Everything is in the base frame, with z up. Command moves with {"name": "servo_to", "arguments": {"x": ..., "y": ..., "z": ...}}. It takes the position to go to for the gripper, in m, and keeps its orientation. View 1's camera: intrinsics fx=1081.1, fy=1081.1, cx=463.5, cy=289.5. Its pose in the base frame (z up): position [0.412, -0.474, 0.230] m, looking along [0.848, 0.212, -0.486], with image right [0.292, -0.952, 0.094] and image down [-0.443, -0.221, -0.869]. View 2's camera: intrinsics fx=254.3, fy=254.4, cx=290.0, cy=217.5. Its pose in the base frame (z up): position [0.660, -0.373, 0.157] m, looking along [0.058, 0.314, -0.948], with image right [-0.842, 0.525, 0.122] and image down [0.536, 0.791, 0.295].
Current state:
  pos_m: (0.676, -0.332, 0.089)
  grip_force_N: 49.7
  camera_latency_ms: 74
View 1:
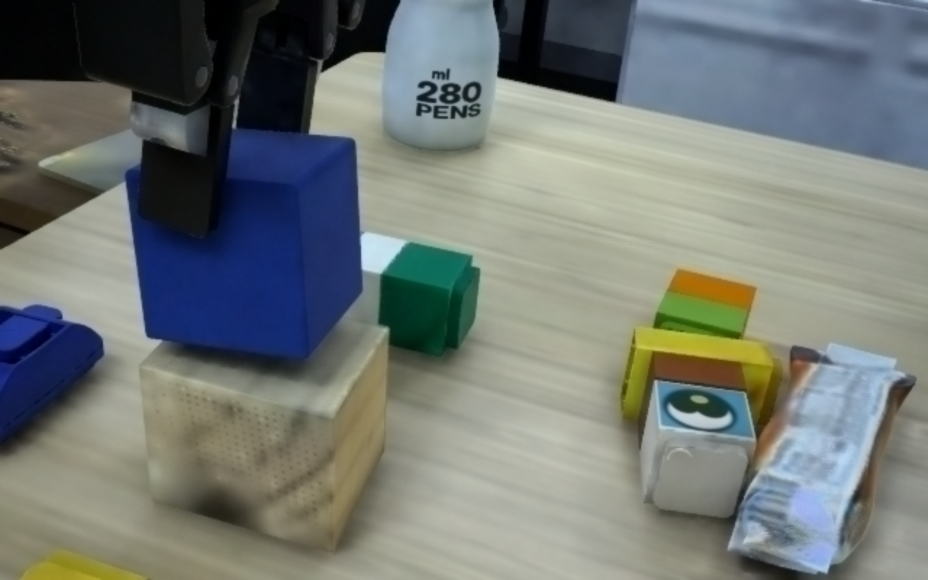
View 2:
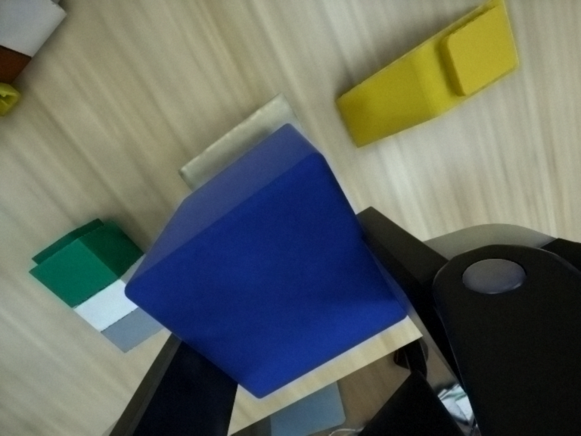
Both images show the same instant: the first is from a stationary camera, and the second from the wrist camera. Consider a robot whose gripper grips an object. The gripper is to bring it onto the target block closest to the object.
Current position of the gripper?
(0.676, -0.332, 0.089)
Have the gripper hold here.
{"name": "servo_to", "arguments": {"x": 0.676, "y": -0.332, "z": 0.089}}
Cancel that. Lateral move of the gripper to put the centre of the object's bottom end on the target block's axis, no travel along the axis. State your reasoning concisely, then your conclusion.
Now at (0.676, -0.332, 0.089)
Move by (-0.004, -0.005, 0.000)
x: 0.676 - 0.004 = 0.672
y: -0.332 - 0.005 = -0.337
z: 0.089 + 0.000 = 0.089
=> {"name": "servo_to", "arguments": {"x": 0.672, "y": -0.337, "z": 0.089}}
